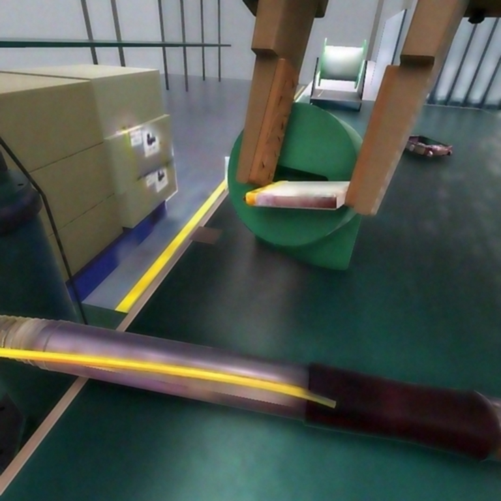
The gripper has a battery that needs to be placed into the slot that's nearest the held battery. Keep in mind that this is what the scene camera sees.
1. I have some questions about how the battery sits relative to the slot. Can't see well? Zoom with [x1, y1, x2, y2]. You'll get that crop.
[220, 50, 460, 290]
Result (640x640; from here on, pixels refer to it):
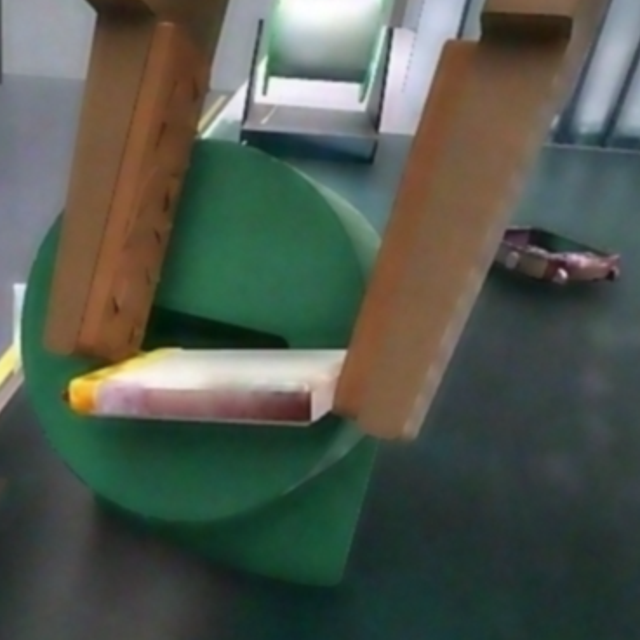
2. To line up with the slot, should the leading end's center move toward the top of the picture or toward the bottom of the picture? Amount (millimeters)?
Up, 3.4 mm
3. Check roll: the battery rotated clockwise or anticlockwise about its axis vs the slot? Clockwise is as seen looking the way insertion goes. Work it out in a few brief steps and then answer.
Across its leading end, its midline runs from (257, 346) to (259, 379)
Matched to the slot, that would run from (261, 346) to (255, 379)
So it's rolled about 13° anticlockwise
So: Anticlockwise
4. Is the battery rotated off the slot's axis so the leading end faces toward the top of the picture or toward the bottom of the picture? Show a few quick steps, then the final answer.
Leading end at (258, 363)
20 mm back along its center line: (189, 410)
If it were straight, that would be at (196, 370)
The difference has a component of 40.5 px toward the bottom of the picture
At about 9.92 px/mm, that's 40.5 / 9.92 = 4.1 mm
Its tail end leans asin(4.1 / 20) = 12° that way, so its leading end points toward the top of the picture
So: Up
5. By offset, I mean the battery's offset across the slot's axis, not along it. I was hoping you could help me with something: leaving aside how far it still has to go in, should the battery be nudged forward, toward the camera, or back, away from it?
back
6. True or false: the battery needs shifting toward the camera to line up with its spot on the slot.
False
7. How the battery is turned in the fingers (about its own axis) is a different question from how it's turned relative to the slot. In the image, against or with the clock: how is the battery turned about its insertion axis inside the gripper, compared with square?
against the clock
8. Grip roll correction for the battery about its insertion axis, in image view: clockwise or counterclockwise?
clockwise
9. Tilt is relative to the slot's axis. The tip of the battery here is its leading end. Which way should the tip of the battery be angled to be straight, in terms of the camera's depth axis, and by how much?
Away from the camera, 3°
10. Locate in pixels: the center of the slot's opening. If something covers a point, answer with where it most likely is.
(174, 341)
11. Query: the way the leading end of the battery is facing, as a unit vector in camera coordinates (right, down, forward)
[0.52, -0.40, 0.76]
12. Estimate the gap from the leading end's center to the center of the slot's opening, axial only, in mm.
2.4 mm
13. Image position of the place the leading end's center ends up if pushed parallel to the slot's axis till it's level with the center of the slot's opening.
(264, 362)
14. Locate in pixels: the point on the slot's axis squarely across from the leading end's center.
(166, 341)
